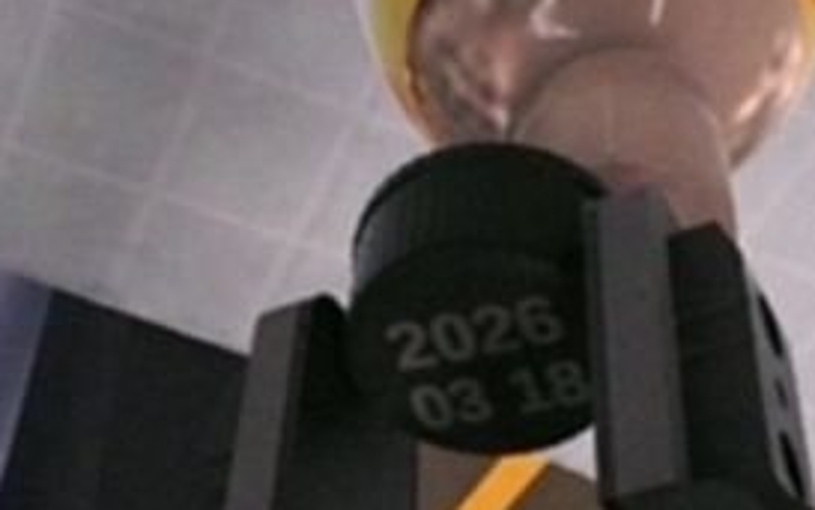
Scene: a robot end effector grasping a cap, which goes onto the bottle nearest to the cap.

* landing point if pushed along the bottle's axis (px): (496, 223)
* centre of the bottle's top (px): (626, 249)
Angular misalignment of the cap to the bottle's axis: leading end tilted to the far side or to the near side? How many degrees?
far side, 4°
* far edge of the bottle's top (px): (628, 329)
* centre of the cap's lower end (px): (497, 258)
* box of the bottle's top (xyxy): [514, 160, 736, 328]
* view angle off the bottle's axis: 42°
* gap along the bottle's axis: 6 mm
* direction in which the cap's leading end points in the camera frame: [0.04, -0.65, 0.75]
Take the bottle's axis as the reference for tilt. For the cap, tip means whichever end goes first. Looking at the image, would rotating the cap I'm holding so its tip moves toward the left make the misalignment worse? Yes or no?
No
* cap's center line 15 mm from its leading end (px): (487, 352)
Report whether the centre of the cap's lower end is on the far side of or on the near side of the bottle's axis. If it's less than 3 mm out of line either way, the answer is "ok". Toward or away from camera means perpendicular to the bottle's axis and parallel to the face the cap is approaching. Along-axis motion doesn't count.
near side
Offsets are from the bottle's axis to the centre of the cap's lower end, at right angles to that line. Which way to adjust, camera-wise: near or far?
Far.
